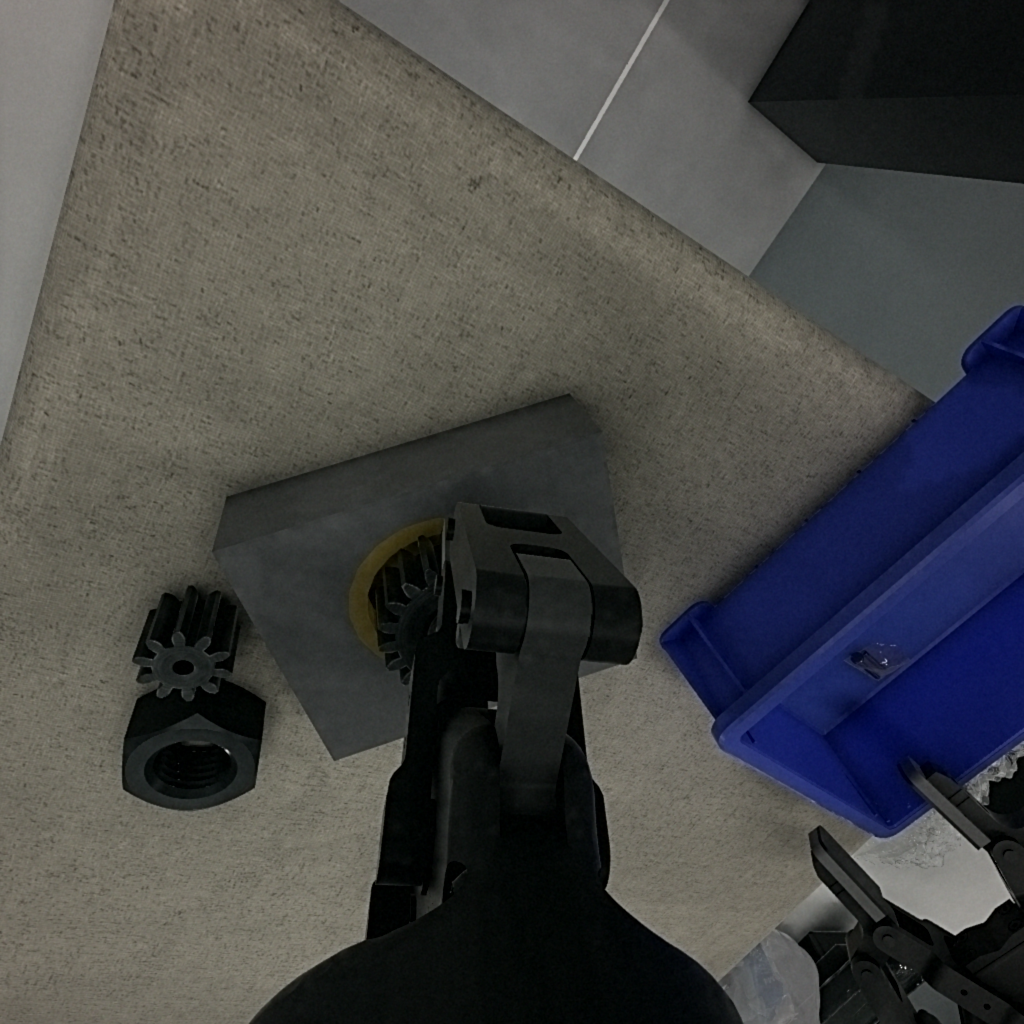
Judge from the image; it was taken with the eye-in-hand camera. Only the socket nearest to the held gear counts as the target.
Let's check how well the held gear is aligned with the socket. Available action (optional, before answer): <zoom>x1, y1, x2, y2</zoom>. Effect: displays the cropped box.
<zoom>320, 420, 660, 760</zoom>
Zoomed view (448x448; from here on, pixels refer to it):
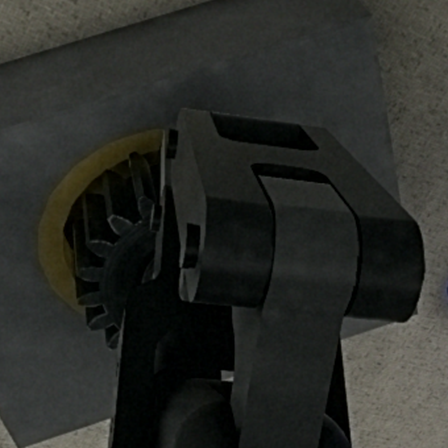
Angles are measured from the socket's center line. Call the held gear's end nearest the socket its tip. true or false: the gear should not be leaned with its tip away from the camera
true
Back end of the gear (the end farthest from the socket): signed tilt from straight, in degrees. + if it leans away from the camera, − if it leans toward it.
-4°
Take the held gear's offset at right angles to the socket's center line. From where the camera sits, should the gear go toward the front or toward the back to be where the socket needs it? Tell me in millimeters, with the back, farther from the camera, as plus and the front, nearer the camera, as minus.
+3.2 mm
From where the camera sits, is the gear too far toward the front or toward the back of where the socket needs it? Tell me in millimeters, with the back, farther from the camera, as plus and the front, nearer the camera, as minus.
-3.2 mm
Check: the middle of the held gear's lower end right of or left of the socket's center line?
Right
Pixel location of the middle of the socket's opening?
(166, 235)
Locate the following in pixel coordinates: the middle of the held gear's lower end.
(177, 231)
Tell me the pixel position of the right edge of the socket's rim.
(265, 210)
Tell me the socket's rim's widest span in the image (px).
206 px
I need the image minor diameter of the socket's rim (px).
161 px
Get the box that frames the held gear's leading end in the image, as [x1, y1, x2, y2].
[72, 140, 276, 312]
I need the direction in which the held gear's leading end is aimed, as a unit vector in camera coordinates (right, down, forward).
[-0.22, -0.44, 0.87]
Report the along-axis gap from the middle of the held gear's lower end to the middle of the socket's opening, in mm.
3.3 mm
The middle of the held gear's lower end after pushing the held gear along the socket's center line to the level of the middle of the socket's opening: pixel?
(174, 223)
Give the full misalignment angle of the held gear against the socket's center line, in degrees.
4 degrees
